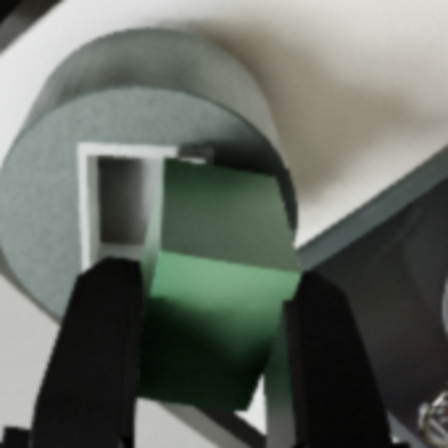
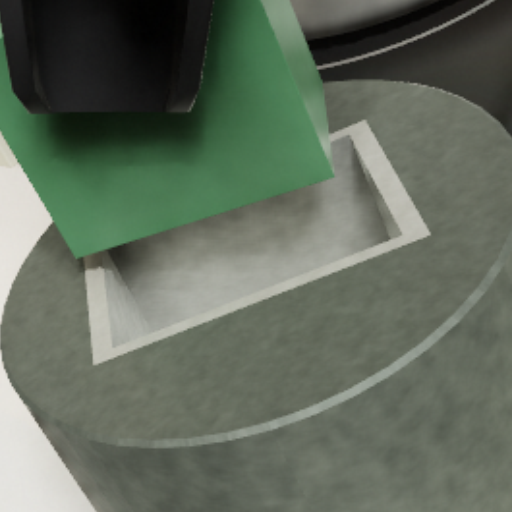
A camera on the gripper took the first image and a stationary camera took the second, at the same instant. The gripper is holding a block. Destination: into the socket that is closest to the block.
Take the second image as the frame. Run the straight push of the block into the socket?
No. Roll the block 10 deg anticlockwise, as seen from its back end. Shift the block 0.0139 m toward the viewer. Then slide it straight in.
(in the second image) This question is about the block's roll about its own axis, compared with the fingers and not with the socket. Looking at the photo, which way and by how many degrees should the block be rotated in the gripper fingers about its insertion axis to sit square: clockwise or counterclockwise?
counterclockwise, 7°
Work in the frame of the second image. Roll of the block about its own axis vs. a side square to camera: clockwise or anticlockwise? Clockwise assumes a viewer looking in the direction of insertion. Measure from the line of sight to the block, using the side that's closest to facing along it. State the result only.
Clockwise
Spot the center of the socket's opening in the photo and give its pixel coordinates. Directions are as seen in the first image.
(144, 229)
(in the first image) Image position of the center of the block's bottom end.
(201, 236)
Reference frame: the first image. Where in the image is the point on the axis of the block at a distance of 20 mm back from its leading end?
(204, 289)
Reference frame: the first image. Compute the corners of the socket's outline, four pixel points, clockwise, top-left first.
(86, 154), (204, 159), (196, 294), (91, 290)
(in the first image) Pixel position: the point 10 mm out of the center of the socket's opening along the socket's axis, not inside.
(142, 253)
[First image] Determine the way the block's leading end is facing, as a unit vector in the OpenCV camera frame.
[-0.08, -0.34, 0.94]
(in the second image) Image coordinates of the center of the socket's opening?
(235, 237)
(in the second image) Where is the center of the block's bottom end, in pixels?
(200, 169)
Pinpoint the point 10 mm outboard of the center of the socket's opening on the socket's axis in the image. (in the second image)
(208, 182)
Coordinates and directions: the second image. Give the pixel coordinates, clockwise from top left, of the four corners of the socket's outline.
(99, 238), (349, 134), (403, 235), (112, 348)
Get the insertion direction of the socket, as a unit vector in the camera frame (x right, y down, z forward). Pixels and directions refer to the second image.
[0.47, 0.74, 0.48]
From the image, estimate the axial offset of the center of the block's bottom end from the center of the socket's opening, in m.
0.0043 m
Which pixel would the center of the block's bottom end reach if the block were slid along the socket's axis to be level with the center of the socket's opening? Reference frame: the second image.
(211, 191)
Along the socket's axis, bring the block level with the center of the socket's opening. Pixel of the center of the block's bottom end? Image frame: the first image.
(201, 227)
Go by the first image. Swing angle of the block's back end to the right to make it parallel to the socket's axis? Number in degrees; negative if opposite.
0
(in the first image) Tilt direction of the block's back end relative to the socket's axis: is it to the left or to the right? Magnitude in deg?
0 deg
